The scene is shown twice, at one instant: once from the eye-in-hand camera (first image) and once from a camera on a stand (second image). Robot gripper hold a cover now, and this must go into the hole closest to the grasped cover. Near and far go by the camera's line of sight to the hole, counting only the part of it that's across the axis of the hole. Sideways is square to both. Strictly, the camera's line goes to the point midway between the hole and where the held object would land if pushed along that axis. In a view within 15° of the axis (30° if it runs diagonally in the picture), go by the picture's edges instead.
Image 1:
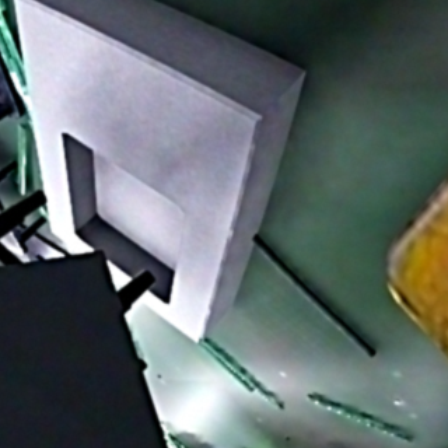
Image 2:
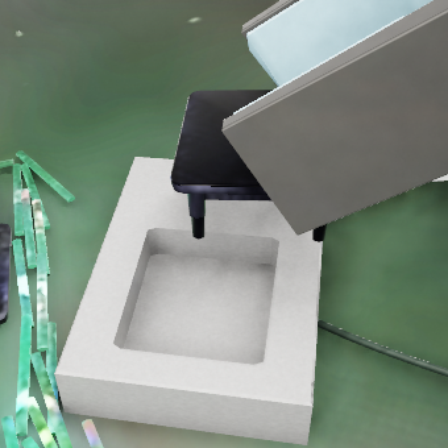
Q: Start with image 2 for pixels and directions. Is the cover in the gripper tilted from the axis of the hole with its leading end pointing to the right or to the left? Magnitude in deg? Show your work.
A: Leading end at [261, 192]
10 mm back along its center line: [261, 159]
If it were straight, that would be at [262, 160]
The difference has a component of 1.2 px to the left
At about 4.08 px/mm, that's 1.2 / 4.08 = 0.3 mm
Its rear end leans asin(0.3 / 10) = 2° that way, so its leading end points to the right
Answer: 2° right

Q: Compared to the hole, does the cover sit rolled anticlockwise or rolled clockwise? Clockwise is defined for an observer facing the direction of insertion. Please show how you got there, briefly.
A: Across its leading end, its midline runs from [200, 191] to [324, 193]
Matched to the hole, that would run from [200, 189] to [324, 195]
So it's rolled about 3° anticlockwise
Answer: Anticlockwise

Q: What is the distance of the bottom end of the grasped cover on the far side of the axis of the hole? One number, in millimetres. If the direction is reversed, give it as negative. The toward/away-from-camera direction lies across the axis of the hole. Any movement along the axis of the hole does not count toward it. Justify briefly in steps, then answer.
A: Image 2: leading end at [261, 192], hole at [200, 289]
Image 1: leading end at [96, 285], hole at [119, 225]
Let g be the gap along the axis, d the offset away from image 2's camera, and s the offset to the right in image 2
s ≈ 15.6 mm
In image 2 it looks 24.4 mm out along the axis: 0.69 g + 0.72 d - 0.04 s = 24.4
In image 1 it looks 12.4 mm out along the axis: 0.9 g - 0.36 d - 0.23 s = 12.4
Solving: g = 22.9 mm, d = 12.8 mm
Answer: 12.8

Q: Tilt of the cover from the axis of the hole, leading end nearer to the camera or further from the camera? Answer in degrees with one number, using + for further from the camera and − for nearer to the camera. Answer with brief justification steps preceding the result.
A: If it were straight, the cover would be seen about 52° from end-on
It's seen about 54° from end-on
Its rear end leans 54 - 52 = 2° further from the camera, so its leading end points nearer to the camera
Answer: -2
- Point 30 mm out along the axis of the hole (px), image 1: [36, 299]
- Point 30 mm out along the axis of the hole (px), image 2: [198, 202]
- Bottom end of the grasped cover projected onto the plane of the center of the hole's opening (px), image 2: [258, 257]
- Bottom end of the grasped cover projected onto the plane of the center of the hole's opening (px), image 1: [164, 221]
